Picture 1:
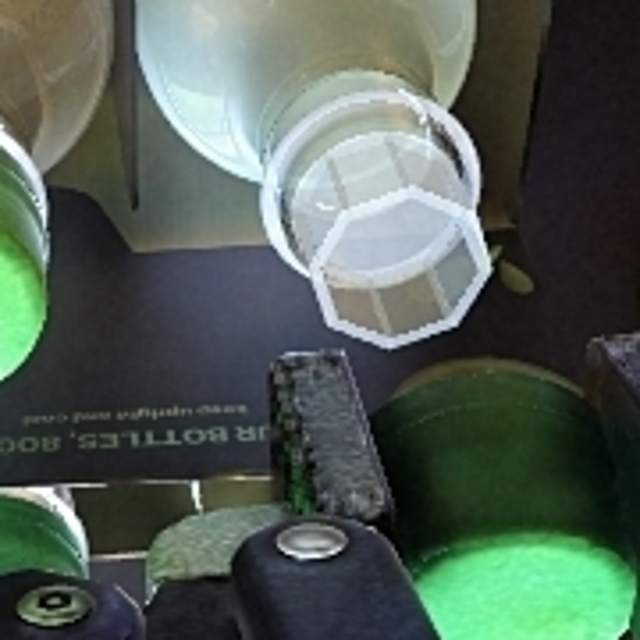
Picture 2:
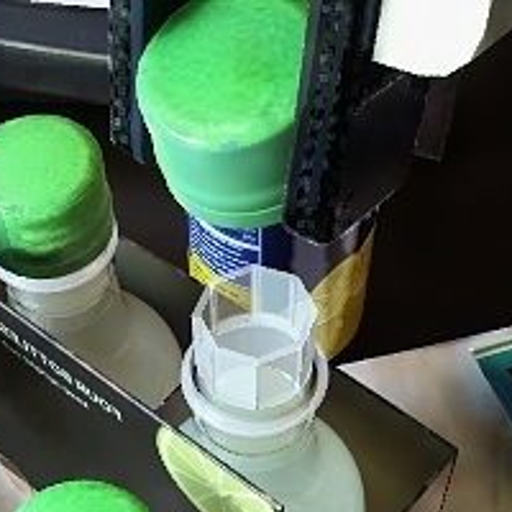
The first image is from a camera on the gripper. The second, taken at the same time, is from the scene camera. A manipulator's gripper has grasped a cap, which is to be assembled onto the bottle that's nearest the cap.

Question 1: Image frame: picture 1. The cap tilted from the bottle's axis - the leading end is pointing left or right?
Right

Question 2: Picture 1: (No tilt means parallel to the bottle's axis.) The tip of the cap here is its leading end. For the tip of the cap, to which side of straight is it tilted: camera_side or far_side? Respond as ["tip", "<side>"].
["tip", "camera_side"]

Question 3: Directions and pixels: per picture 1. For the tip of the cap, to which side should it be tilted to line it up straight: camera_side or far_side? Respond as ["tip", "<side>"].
["tip", "far_side"]

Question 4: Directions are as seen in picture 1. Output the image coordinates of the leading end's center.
[472, 465]

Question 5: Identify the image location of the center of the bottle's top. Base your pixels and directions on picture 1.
[400, 269]

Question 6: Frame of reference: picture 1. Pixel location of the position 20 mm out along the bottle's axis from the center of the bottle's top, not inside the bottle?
[438, 369]

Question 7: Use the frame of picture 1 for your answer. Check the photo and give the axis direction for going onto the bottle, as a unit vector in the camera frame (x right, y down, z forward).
[-0.13, -0.55, 0.83]

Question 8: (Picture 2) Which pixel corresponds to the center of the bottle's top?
[254, 313]

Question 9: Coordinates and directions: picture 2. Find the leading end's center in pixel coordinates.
[255, 147]

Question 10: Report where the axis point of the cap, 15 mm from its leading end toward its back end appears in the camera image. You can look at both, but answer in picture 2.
[234, 74]

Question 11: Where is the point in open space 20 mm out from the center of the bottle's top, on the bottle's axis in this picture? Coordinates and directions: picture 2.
[255, 231]

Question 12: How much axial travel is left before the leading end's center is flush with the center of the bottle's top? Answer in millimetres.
36.4 mm

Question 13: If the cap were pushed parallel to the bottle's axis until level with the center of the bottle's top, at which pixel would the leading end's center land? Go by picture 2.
[254, 311]

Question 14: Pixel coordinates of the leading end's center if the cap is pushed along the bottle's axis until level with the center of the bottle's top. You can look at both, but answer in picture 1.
[397, 267]
